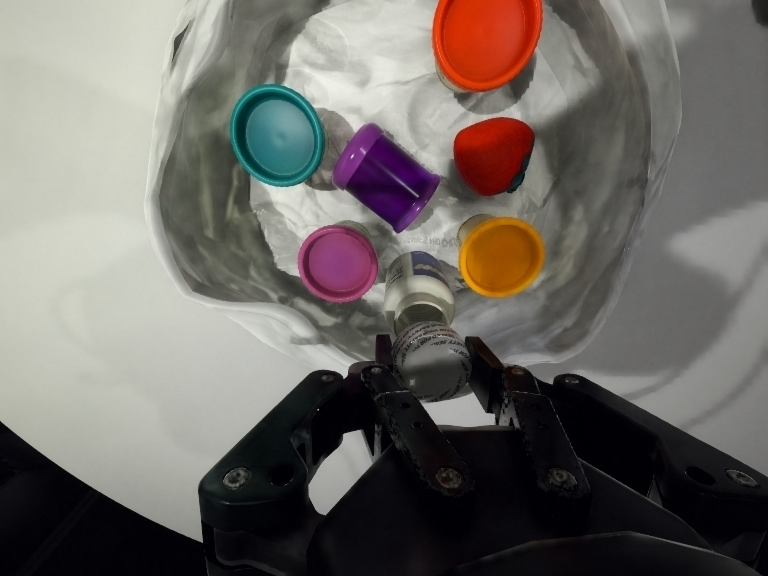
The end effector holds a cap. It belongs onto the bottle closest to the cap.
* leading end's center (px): (426, 351)
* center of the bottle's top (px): (421, 327)
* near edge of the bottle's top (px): (418, 301)
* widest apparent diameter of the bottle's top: 57 px
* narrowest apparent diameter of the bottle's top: 49 px
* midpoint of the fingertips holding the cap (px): (426, 350)
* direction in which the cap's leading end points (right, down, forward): [-0.03, -0.37, 0.93]
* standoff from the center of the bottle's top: 17.4 mm
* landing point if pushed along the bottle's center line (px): (423, 334)
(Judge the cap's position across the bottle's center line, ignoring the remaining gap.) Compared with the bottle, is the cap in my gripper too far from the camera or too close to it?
It's too far from the camera.
